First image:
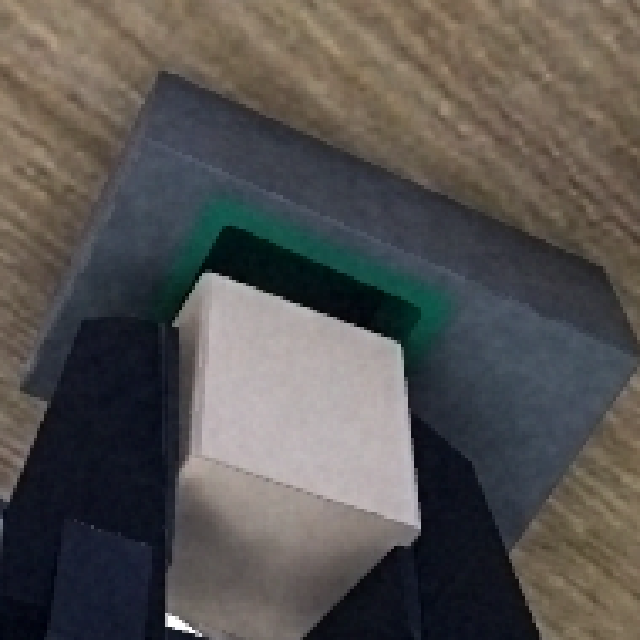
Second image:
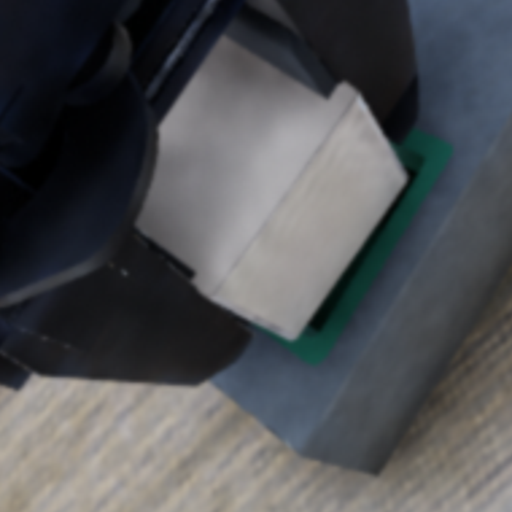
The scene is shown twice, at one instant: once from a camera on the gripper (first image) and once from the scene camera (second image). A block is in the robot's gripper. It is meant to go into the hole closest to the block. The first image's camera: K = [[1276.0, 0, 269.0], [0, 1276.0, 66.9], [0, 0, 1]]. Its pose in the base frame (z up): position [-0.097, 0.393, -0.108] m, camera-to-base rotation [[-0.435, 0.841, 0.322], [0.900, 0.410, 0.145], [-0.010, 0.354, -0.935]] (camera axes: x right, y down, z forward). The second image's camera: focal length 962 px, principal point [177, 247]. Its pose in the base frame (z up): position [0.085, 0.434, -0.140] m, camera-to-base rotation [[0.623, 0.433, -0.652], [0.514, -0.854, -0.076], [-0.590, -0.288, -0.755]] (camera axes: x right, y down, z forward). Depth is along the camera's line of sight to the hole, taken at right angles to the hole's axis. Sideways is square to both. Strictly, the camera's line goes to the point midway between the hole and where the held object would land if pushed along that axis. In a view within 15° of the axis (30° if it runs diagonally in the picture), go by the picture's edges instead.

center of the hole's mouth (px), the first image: [278, 350]
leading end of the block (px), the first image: [258, 374]
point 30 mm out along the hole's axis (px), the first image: [277, 489]
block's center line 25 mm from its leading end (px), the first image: [256, 528]
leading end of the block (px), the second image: [275, 212]
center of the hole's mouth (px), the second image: [297, 208]
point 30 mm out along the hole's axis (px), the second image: [186, 137]
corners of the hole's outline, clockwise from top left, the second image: [282, 90], [427, 158], [313, 341], [185, 252]
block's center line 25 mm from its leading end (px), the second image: [215, 152]
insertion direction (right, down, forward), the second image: [0.59, 0.29, 0.75]
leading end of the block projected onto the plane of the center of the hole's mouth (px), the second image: [294, 224]
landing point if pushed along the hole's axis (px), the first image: [259, 350]
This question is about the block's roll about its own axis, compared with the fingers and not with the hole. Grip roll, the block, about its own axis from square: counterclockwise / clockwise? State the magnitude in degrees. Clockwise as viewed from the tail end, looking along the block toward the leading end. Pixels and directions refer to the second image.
clockwise, 1°
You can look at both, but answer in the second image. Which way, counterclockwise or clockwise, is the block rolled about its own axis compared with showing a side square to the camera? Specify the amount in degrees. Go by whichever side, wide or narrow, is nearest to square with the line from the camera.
counterclockwise, 11°
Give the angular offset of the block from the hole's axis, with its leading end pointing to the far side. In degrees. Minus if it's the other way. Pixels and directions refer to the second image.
11
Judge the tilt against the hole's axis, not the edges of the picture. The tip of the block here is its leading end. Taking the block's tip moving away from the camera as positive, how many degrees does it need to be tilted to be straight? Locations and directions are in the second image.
-11°
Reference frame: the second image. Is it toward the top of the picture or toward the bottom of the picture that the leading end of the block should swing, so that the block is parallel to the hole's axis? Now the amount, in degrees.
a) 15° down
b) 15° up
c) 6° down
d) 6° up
d
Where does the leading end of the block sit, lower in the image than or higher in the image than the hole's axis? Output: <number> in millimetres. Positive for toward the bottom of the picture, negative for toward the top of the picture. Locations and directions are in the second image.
2.4
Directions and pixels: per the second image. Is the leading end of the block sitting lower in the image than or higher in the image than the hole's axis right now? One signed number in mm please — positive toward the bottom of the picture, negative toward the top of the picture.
2.4
